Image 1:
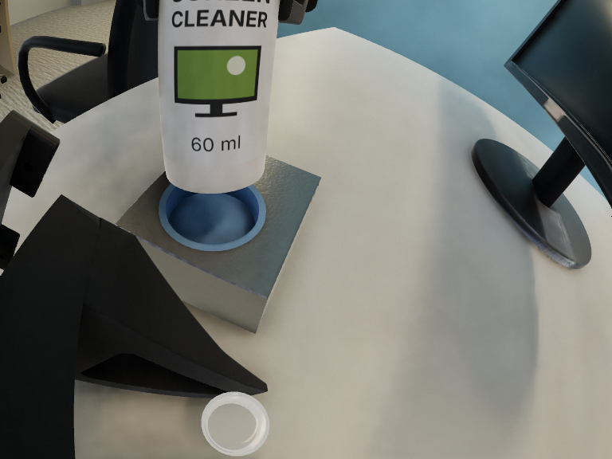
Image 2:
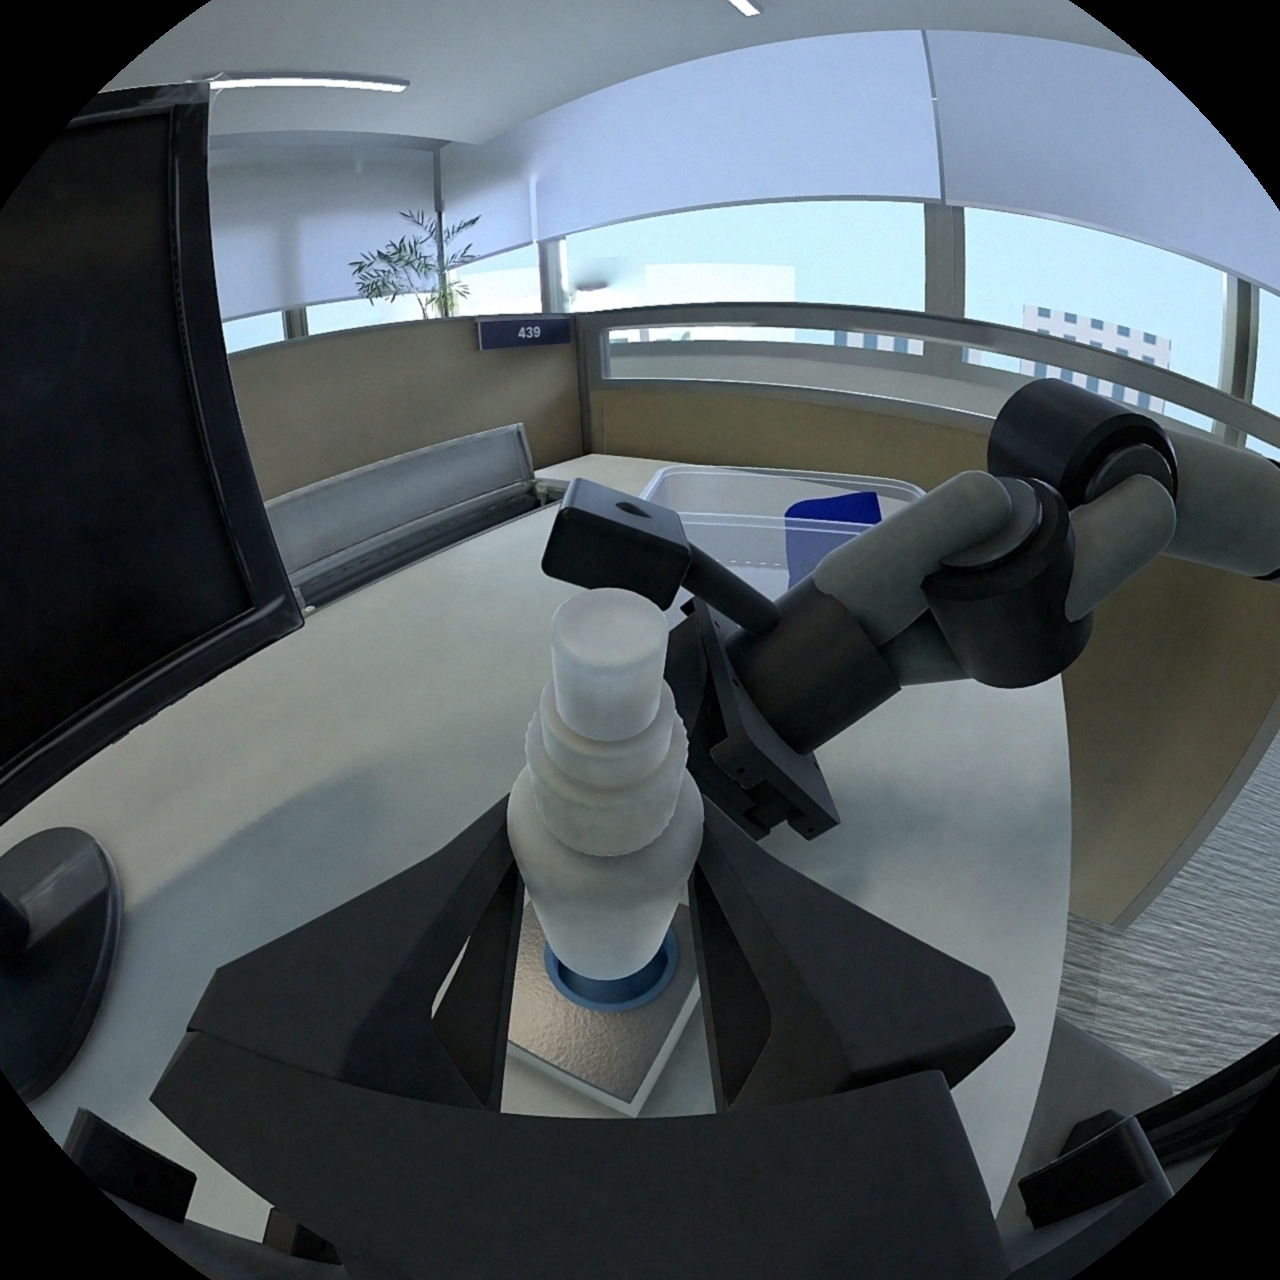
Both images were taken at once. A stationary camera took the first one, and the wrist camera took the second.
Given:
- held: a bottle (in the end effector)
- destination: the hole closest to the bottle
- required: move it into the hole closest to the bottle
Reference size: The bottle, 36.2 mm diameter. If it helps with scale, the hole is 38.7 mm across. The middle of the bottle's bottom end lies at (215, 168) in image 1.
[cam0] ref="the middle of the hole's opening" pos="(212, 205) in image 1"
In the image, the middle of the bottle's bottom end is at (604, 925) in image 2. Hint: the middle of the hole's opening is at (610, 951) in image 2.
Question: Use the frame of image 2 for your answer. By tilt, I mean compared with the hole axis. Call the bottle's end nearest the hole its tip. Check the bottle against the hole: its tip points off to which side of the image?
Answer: Left
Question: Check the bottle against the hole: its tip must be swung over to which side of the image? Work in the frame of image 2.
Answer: Right
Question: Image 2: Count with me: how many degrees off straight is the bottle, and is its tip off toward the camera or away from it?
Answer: 13.5 degrees, away from the camera.
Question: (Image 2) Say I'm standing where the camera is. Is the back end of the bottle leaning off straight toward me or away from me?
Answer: Toward
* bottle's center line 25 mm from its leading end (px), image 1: (214, 101)
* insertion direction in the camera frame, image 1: [-0.26, 0.62, 0.74]
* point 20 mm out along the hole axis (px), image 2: (605, 924)
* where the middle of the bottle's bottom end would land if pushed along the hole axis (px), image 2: (609, 951)
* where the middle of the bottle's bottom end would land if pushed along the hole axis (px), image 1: (212, 205)
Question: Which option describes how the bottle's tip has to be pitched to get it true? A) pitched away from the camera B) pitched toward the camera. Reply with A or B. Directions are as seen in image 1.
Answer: A
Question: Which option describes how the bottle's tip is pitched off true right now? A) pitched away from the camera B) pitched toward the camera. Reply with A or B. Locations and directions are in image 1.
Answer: B
